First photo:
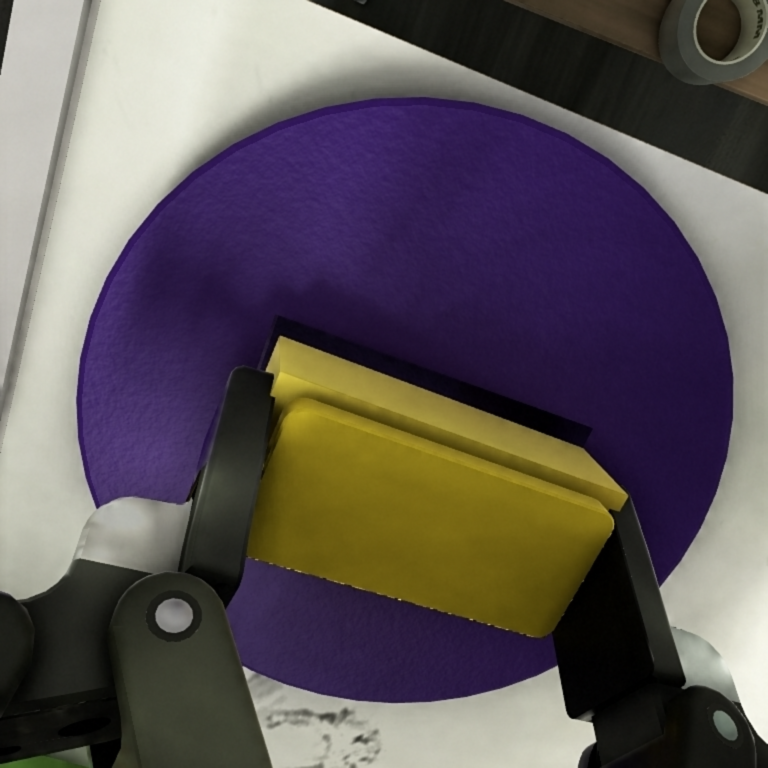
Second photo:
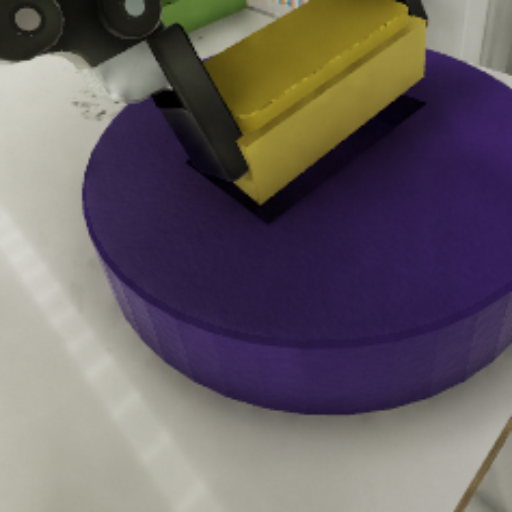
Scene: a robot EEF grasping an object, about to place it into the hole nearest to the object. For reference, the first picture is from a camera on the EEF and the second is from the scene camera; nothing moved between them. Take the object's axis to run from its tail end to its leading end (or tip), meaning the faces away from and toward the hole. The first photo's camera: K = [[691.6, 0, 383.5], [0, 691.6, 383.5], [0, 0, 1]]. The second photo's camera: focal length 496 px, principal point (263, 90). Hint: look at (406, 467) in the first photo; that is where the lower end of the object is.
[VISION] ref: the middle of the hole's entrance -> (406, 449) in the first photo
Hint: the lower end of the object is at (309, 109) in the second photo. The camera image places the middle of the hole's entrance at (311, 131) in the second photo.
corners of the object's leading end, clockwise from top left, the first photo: (279, 335), (583, 448), (511, 577), (218, 488)
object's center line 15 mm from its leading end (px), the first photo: (421, 507)
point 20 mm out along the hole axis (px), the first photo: (412, 498)
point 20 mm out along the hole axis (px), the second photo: (307, 72)
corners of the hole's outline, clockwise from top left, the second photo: (184, 161), (339, 69), (427, 103), (268, 224)
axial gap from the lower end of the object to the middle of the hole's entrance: 7 mm
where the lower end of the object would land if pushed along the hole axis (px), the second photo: (310, 130)
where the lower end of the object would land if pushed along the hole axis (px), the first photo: (405, 451)

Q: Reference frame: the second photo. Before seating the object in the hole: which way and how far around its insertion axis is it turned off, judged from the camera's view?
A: clockwise 3°

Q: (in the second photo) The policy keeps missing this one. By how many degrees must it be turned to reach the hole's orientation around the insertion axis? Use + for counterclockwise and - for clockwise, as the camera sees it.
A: 3°

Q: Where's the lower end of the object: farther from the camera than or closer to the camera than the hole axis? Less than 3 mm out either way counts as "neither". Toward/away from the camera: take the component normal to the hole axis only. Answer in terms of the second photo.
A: neither

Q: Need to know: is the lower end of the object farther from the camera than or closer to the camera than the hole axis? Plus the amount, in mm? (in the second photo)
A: 0 mm

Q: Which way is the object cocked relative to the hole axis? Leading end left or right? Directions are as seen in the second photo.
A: right

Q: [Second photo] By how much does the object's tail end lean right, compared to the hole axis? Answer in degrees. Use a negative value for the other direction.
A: -3

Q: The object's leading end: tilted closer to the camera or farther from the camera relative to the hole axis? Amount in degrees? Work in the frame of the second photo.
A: 7° farther

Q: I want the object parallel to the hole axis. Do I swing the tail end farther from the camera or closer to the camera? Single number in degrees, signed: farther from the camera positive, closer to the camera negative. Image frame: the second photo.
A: 7

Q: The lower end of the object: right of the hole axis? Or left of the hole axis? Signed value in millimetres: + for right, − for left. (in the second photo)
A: 0

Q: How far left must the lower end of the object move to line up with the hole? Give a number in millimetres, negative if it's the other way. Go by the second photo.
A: 0

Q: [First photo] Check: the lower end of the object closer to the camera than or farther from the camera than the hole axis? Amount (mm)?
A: 0 mm
